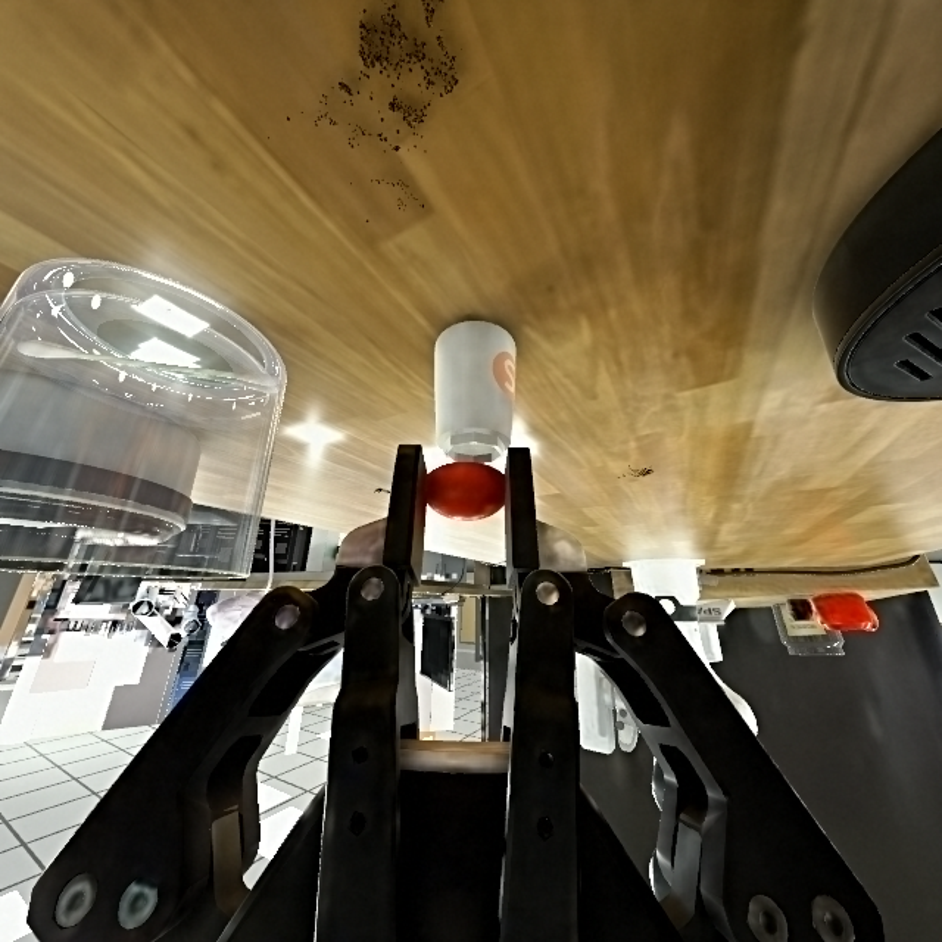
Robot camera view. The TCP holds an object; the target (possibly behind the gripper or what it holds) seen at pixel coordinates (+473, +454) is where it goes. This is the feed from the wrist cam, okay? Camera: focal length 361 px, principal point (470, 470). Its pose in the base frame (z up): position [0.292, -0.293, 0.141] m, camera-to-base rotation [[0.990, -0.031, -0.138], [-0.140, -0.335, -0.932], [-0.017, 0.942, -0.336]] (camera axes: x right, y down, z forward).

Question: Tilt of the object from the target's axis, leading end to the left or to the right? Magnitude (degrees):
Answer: 0°
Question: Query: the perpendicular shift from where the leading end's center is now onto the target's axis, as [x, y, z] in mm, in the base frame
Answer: [1.1, -9.3, 0.0]
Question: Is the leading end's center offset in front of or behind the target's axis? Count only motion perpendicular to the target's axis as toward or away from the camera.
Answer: in front
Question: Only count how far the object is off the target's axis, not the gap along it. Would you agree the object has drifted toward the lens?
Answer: Yes
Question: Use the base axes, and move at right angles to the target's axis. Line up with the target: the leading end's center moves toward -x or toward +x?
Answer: +x
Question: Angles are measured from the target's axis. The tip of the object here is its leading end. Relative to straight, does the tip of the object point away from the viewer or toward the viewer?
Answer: away
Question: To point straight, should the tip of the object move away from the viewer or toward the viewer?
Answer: toward
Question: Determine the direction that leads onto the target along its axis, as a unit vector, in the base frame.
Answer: [0.00, 0.00, -1.00]
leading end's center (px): (466, 485)
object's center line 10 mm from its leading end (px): (465, 511)
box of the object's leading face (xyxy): [423, 460, 508, 505]
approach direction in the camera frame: [0.02, -0.94, 0.34]
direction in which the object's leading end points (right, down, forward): [0.01, -0.83, 0.56]
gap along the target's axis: 0.0151 m
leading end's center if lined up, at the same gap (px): (473, 492)
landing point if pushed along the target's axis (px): (467, 445)
